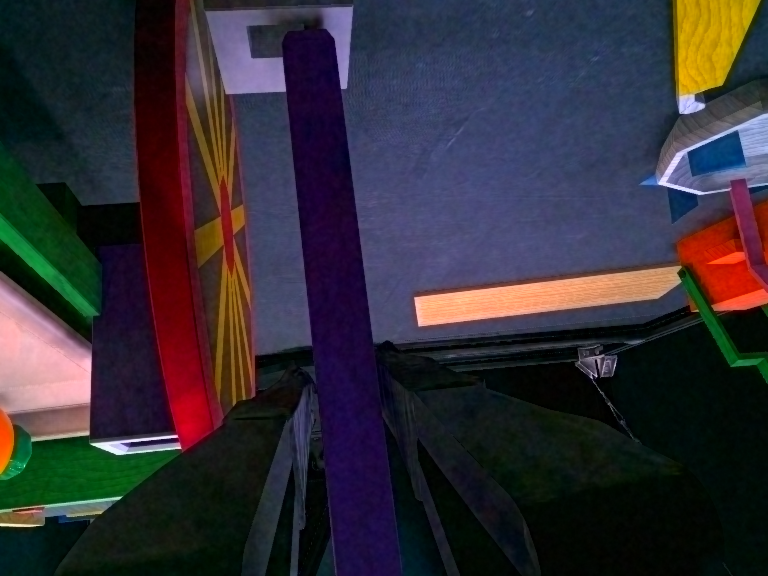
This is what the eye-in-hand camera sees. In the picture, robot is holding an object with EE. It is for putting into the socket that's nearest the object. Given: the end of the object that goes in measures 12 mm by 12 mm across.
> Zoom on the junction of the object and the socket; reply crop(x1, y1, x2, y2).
crop(200, 0, 470, 270)
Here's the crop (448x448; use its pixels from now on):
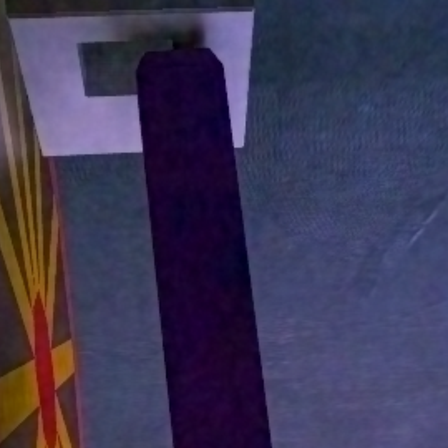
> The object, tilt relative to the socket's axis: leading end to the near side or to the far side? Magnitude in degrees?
far side, 1.8°
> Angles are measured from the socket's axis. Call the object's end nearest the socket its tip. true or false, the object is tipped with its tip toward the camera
false
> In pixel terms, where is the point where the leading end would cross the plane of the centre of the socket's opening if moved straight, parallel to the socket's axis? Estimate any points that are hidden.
(176, 50)
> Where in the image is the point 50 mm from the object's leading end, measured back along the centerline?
(216, 401)
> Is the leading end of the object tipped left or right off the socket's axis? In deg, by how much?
left, 1.3°
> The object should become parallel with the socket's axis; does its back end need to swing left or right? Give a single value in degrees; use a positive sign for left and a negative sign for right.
+1.3
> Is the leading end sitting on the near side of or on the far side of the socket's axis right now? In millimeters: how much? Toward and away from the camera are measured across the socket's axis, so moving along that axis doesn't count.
near side, 3.9 mm
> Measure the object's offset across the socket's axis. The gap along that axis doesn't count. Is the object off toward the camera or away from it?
toward
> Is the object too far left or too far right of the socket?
right
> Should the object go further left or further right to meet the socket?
left
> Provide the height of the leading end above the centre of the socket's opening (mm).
2.9 mm
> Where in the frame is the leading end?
(177, 68)
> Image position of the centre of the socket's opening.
(127, 69)
